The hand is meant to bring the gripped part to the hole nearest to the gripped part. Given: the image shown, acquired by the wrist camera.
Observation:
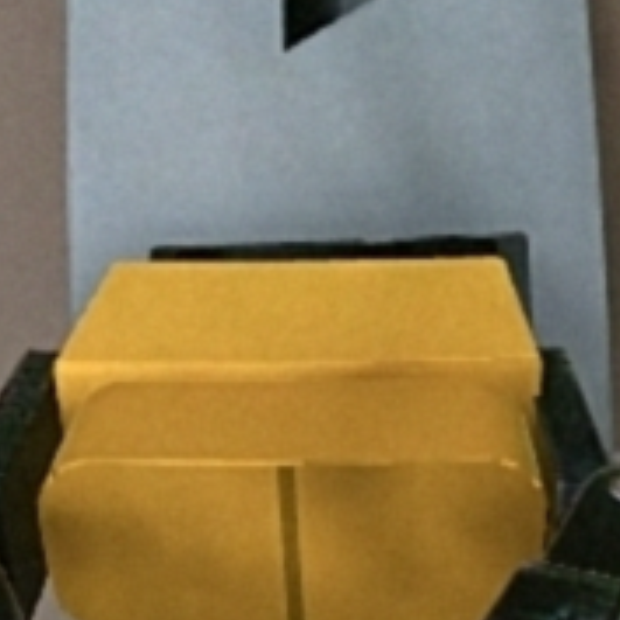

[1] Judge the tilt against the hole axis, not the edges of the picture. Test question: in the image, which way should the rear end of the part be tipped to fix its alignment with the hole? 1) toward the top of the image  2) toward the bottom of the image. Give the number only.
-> 1
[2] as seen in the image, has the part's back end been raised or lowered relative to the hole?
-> it's been lowered.
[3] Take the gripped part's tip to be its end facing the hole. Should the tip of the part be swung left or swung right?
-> It should be swung left.
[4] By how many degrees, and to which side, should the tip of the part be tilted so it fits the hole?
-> 1.9° to the left
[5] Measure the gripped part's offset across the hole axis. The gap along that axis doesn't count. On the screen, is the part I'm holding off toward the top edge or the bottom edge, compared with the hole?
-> bottom
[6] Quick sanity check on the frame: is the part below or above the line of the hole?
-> Below
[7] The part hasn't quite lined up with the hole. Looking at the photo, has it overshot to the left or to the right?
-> It has overshot to the left.
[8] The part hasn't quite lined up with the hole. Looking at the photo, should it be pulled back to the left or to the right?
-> It should be pulled back to the right.
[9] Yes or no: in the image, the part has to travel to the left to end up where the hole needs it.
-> No
